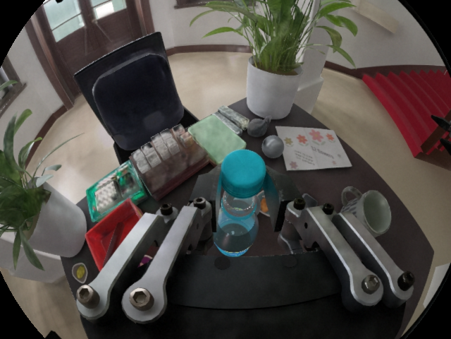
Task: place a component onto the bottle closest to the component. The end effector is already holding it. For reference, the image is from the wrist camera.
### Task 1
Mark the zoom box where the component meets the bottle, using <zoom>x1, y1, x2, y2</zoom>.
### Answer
<zoom>170, 130, 270, 230</zoom>
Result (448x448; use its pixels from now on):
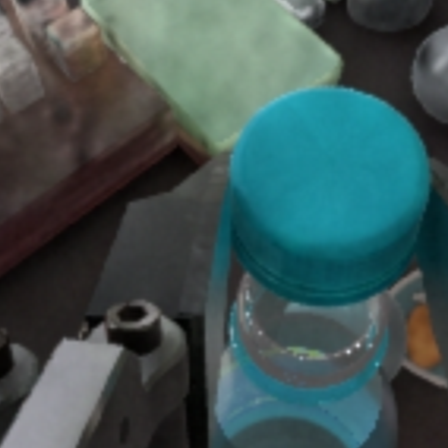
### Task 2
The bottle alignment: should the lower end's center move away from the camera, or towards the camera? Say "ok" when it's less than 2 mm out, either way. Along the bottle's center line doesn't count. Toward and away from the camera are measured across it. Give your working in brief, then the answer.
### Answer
Lower end at (324, 217), bottle at (314, 296)
Gap along the axis ≈ 7.4 mm
Pushed straight on, it lands at (321, 237)
Its miss has a component of 58.9 px away from the camera
Scale that way ≈ 5.33 px/mm
Offset = 58.9 / 5.33 = 11.1 mm
Answer: Towards
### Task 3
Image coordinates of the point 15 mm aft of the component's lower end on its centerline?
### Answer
(330, 171)
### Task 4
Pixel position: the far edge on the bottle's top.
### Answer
(325, 232)
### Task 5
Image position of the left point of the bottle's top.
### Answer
(242, 284)
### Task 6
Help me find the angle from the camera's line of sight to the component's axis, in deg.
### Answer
27°
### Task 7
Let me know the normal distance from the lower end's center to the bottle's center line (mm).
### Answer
11.1 mm
